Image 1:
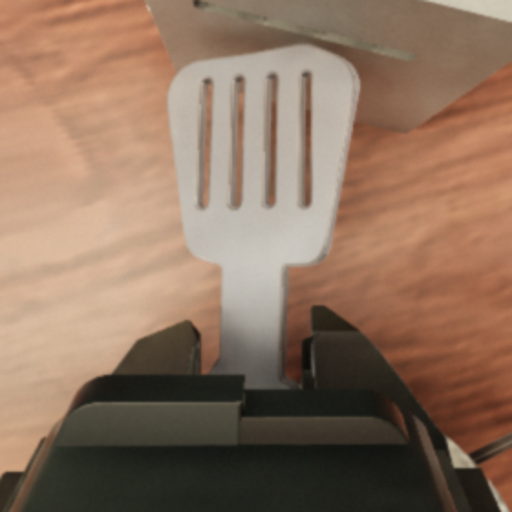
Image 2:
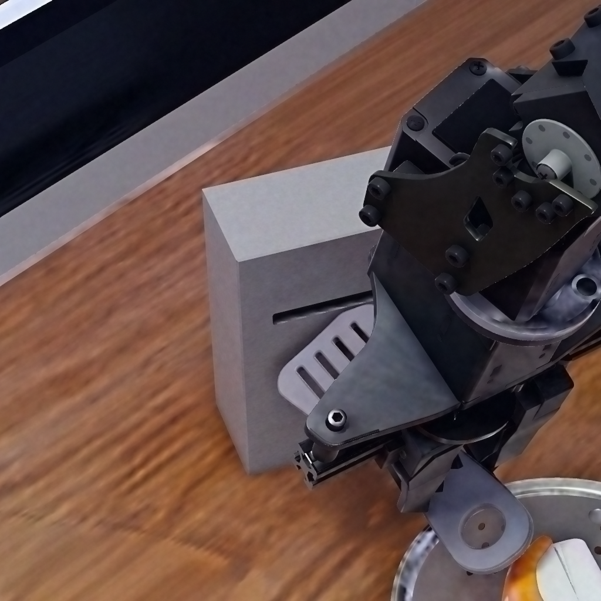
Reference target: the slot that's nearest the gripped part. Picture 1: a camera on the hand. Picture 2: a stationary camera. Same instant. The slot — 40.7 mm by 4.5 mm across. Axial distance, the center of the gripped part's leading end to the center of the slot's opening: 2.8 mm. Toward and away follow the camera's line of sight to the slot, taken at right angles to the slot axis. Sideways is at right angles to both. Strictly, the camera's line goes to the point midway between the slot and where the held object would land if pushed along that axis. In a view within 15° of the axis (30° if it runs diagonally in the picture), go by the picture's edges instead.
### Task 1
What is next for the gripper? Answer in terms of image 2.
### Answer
Tilt the gripped part's back end 11 degrees left and 5 degrees toward the camera, pivoting on its leading end. Twist it 26 degrees clockwise, as seen from its back end. Move the gripped part 10 mm right and 5 mm toward the camera. Then guide it straight in.
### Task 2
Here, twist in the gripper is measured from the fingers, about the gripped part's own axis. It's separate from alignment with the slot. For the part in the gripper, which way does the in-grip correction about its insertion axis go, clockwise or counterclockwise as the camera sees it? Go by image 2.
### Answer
clockwise
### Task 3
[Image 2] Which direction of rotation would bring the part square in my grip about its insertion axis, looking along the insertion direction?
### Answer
Clockwise
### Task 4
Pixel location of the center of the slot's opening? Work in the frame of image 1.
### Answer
[304, 30]
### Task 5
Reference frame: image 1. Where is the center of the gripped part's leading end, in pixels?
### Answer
[258, 48]
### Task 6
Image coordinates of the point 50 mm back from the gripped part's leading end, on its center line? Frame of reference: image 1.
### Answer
[252, 318]
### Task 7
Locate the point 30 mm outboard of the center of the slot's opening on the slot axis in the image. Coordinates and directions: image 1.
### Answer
[264, 194]
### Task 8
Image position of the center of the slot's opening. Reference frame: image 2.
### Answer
[337, 303]
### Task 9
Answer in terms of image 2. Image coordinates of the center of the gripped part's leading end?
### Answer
[317, 336]
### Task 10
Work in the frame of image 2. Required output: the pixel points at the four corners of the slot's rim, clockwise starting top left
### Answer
[272, 314], [401, 282], [401, 293], [272, 325]
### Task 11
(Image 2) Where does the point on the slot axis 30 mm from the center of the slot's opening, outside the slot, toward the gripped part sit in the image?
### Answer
[372, 370]
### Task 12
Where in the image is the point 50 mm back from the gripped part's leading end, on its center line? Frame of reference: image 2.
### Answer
[409, 441]
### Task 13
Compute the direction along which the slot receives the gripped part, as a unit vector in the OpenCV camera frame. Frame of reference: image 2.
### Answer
[-0.32, -0.64, 0.70]
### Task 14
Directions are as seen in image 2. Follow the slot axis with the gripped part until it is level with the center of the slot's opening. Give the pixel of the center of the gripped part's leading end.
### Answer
[313, 330]
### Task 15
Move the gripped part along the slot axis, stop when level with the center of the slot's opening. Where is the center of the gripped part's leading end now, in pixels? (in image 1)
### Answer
[262, 35]
